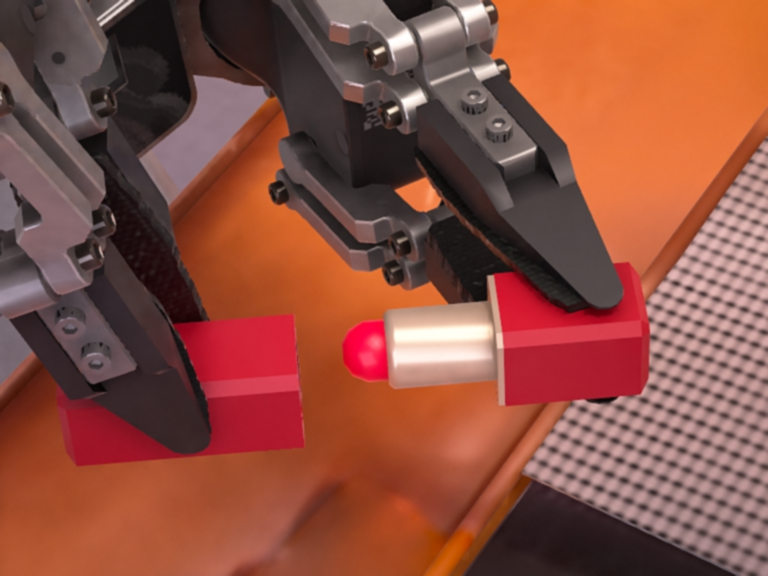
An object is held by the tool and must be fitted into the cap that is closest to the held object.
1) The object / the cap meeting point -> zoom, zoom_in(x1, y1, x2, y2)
zoom_in(190, 196, 570, 576)
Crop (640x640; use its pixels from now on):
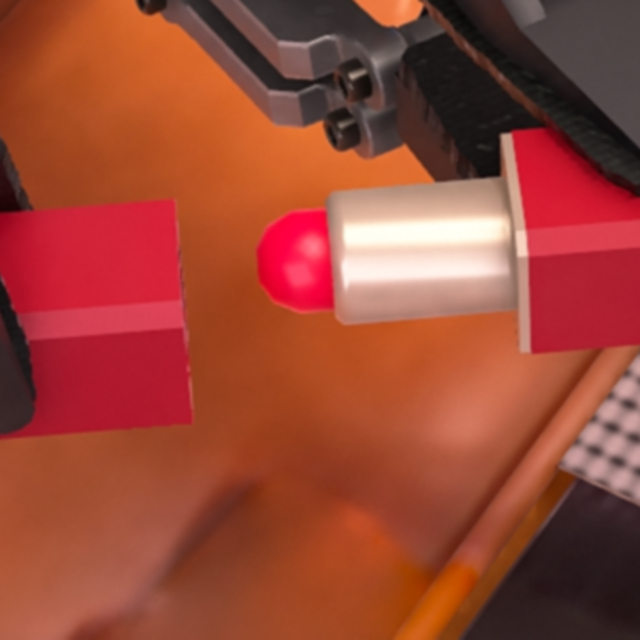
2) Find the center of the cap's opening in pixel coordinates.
[184, 310]
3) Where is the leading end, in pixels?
[257, 265]
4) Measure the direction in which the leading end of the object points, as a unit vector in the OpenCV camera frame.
[-1.00, 0.09, -0.02]
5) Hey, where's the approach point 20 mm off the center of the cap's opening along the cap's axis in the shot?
[356, 296]
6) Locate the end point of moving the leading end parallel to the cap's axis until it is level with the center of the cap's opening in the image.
[181, 271]
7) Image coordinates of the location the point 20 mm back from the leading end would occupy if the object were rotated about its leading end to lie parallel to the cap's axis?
[428, 251]
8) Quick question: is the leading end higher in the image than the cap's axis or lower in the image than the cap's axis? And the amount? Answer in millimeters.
4.5 mm higher
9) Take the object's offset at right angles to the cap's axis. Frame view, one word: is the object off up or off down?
up
